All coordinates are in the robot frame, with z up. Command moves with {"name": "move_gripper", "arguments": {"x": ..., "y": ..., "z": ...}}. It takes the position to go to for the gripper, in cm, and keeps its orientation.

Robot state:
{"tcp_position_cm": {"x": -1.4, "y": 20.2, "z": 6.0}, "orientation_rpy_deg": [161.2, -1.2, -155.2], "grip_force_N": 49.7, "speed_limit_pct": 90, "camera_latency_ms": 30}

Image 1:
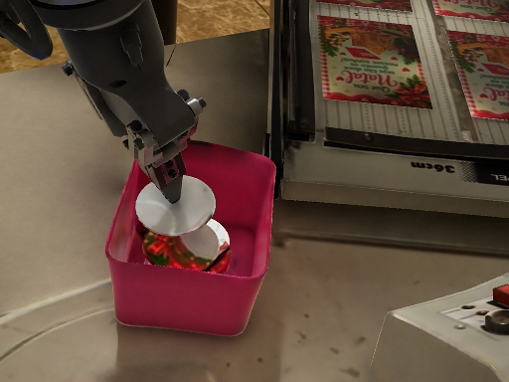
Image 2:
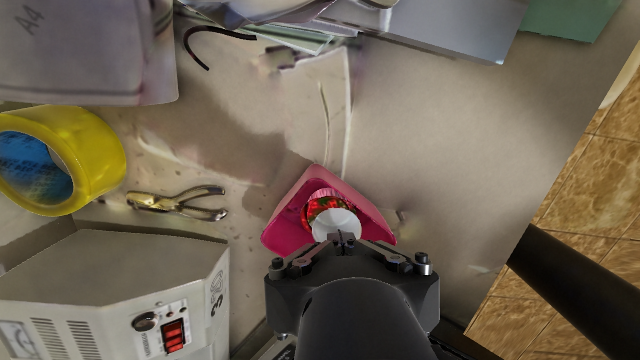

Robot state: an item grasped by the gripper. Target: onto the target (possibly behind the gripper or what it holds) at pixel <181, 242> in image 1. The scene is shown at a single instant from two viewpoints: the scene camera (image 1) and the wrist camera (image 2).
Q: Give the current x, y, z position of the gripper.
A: {"x": -1.4, "y": 20.2, "z": 6.0}

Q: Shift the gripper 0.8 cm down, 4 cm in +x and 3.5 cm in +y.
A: {"name": "move_gripper", "arguments": {"x": 2.6, "y": 23.7, "z": 5.2}}

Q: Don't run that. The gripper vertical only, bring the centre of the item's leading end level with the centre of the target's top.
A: {"name": "move_gripper", "arguments": {"x": -1.4, "y": 20.2, "z": 3.0}}

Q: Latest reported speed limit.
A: 90%
